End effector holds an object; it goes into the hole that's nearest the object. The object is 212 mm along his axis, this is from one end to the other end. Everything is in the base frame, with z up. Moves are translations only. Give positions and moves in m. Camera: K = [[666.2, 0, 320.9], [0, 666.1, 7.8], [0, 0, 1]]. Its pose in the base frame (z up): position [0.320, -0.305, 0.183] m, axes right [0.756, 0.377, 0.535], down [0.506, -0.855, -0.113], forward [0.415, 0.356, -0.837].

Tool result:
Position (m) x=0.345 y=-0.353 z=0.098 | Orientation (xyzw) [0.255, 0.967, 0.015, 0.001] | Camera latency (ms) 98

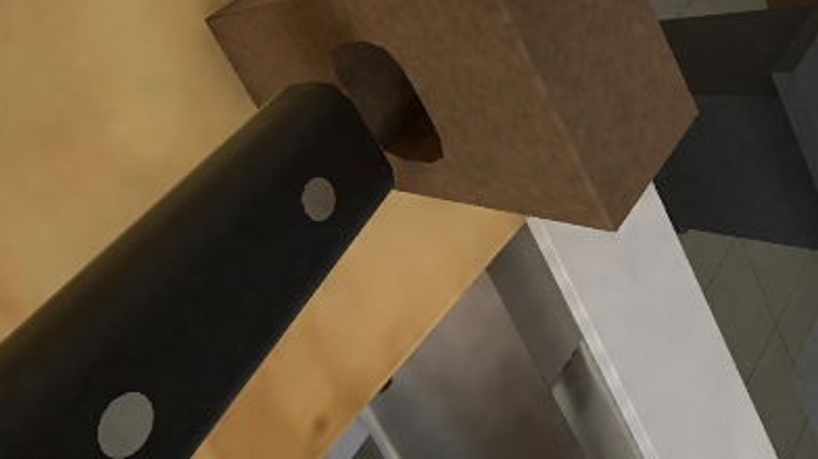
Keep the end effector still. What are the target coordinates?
x=0.345 y=-0.353 z=0.098
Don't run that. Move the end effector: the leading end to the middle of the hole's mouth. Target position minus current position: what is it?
x=0.006 y=0.010 z=0.002
